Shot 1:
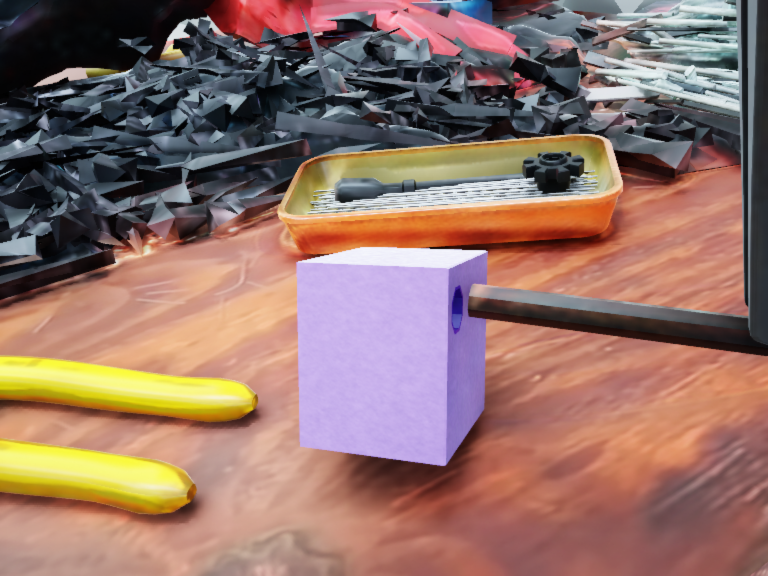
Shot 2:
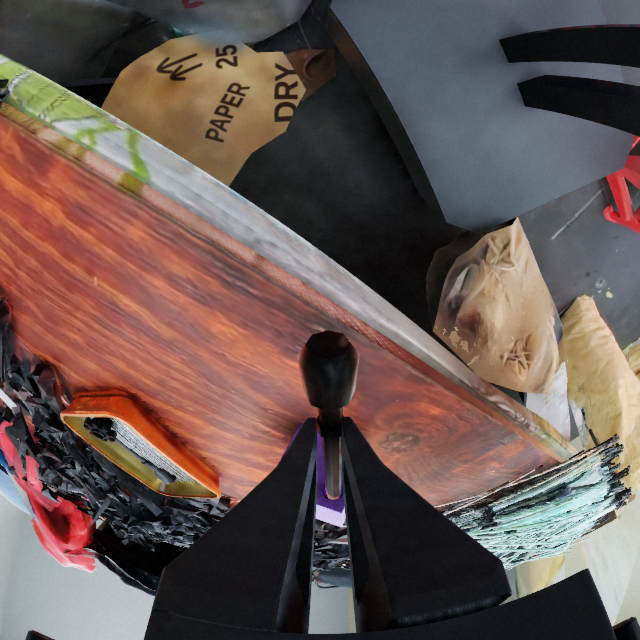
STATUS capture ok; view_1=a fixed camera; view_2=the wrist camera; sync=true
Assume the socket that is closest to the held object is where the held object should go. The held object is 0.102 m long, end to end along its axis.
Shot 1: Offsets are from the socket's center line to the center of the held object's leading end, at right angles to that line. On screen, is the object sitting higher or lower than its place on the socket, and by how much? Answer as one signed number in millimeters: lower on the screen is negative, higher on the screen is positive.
+2.4 mm
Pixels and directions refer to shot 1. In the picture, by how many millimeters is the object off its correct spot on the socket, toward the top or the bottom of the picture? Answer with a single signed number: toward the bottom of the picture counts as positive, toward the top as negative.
-2.4 mm
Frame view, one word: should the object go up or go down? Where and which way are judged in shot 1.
down
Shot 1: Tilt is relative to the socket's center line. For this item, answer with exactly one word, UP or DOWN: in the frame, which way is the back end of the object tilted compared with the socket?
DOWN
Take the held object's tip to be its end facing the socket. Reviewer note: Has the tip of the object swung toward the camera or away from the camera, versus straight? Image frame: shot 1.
The tip has swung 2° toward the camera.
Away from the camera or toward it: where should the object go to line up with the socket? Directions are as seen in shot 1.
Away from it
